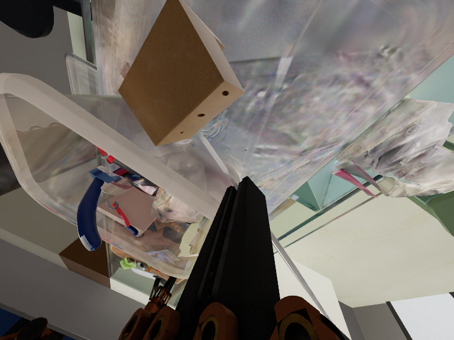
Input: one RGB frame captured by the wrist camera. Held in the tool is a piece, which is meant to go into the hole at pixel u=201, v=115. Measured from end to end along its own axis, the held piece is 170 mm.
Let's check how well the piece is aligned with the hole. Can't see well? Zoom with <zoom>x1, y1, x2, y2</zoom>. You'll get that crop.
<zoom>160, 90, 260, 190</zoom>
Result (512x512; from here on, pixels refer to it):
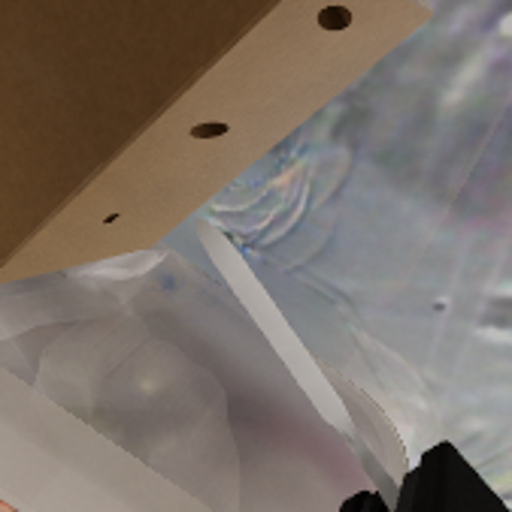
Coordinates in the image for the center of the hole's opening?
(209, 130)
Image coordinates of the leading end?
(200, 219)
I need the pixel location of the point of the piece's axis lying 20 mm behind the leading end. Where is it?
(284, 340)
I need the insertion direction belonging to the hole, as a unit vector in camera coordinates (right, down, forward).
[-0.52, -0.85, -0.12]
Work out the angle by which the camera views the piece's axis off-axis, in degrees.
71 degrees
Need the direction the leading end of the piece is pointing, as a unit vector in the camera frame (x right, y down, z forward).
[-0.57, -0.82, 0.01]
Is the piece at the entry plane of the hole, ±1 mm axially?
no
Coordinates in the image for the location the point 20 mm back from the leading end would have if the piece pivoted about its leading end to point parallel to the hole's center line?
(279, 345)
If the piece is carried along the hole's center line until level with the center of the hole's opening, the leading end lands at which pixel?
(165, 163)
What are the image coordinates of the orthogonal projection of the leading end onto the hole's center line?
(244, 187)
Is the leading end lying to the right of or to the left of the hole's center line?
left
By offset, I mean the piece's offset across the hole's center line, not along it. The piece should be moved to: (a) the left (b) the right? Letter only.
b
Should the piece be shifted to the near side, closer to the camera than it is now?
Yes
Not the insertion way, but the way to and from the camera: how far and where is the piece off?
1.9 mm too far from the camera
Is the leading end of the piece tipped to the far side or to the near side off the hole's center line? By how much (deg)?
far side, 7 degrees
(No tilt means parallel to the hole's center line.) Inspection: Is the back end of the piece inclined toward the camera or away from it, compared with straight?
The back end is inclined 7° toward the camera.
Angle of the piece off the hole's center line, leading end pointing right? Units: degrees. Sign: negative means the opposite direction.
-3
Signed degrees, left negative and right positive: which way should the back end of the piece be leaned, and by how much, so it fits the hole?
-3°
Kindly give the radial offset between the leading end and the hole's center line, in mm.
7.5 mm
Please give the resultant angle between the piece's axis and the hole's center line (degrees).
8 degrees
